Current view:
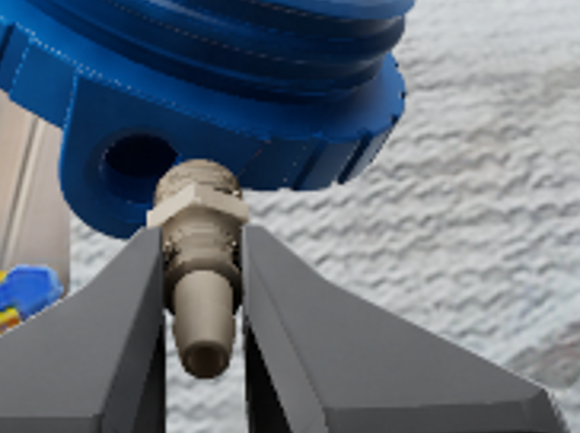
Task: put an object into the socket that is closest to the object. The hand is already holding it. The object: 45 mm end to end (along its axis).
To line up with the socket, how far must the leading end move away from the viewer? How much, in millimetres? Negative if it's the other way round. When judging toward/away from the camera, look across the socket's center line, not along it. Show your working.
Leading end at (198, 198), socket at (141, 175)
Gap along the axis ≈ 17.8 mm
Pushed straight in, it lands at (193, 138)
Its miss has a component of 34.3 px toward the viewer
Scale that way ≈ 5.15 px/mm
Offset = 34.3 / 5.15 = 6.7 mm
Answer: 6.7

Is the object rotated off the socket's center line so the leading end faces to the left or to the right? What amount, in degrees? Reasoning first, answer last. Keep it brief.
Leading end at (198, 198)
30 mm back along its center line: (203, 299)
If it were straight, that would be at (209, 323)
The difference has a component of 5.8 px to the left
At about 7.63 px/mm, that's 5.8 / 7.63 = 0.8 mm
Its tail end leans asin(0.8 / 30) = 2° that way, so its leading end points to the right
Answer: right, 2 degrees

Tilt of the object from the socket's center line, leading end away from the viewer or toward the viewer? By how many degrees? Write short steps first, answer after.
If it were straight, the object would be seen about 34° from end-on
It's seen about 26° from end-on
Its tail end leans 34 - 26 = 8° toward the viewer, so its leading end points away from the viewer
Answer: away, 8 degrees

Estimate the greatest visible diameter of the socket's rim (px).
103 px

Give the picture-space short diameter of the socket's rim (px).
87 px

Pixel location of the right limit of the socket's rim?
(193, 172)

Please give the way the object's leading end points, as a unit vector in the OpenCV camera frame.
[0.03, -0.47, 0.88]

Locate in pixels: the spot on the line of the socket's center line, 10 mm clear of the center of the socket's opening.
(142, 209)
